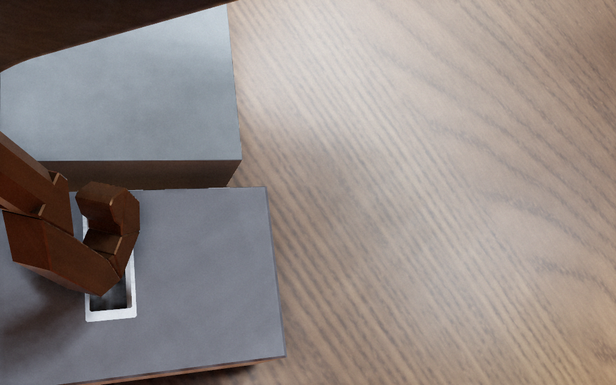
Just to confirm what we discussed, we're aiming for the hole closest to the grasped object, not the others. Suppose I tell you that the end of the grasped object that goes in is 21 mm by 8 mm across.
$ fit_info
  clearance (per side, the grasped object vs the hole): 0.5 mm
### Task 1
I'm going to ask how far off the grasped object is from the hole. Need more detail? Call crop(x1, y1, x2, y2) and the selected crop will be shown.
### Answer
crop(0, 105, 280, 385)
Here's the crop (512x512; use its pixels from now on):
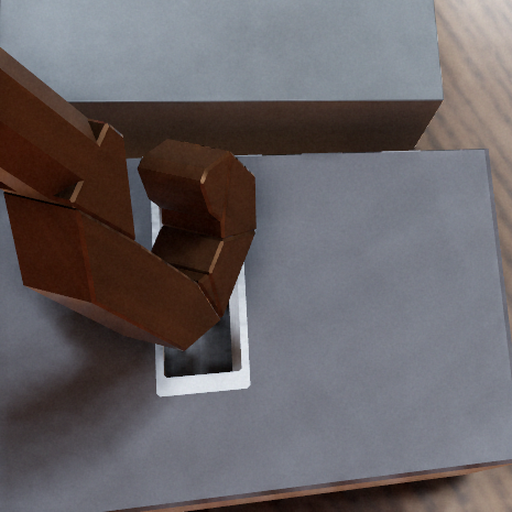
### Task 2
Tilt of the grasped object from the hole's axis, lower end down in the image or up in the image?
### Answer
down
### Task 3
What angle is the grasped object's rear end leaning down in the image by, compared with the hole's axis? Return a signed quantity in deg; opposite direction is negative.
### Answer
-4.4
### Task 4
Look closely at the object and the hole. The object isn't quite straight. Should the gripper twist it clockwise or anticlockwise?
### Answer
anticlockwise
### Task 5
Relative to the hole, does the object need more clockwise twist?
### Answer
No.
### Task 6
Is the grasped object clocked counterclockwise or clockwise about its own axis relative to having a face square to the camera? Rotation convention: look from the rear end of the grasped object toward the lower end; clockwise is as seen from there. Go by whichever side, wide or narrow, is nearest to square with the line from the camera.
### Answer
counterclockwise
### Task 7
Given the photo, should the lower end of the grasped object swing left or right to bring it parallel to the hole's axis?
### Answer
left
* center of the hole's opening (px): [199, 285]
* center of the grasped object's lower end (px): [209, 267]
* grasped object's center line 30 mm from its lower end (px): [69, 166]
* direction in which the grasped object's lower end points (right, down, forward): [0.13, 0.39, 0.91]
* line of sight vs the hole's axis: 11.8°
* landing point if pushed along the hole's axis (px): [207, 285]
